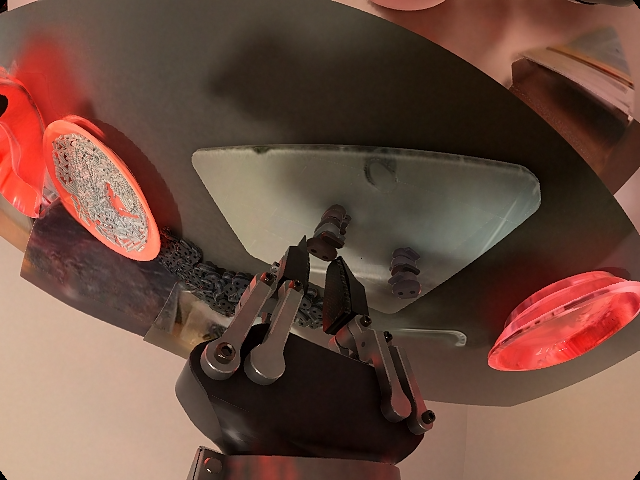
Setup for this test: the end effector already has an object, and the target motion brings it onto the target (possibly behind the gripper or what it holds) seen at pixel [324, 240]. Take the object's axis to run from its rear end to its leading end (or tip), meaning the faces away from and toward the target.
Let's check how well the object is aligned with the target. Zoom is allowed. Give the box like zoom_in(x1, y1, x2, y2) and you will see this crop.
zoom_in(270, 190, 370, 290)
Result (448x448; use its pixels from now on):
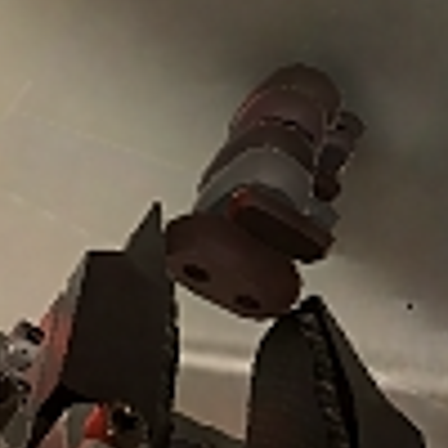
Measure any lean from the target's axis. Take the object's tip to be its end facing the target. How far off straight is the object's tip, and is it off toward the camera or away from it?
12°, toward the camera
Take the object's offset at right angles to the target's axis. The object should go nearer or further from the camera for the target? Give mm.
Nearer, 2.4 mm.
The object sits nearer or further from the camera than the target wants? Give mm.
Further, 2.4 mm.
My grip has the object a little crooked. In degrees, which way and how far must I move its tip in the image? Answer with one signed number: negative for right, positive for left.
5°
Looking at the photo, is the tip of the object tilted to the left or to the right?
To the right.
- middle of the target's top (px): (245, 224)
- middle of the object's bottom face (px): (237, 246)
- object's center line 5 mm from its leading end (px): (226, 275)
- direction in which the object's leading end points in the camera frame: [0.31, -0.81, 0.49]
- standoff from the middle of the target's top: 0.25 cm
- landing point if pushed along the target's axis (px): (240, 234)
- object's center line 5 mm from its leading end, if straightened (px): (230, 271)
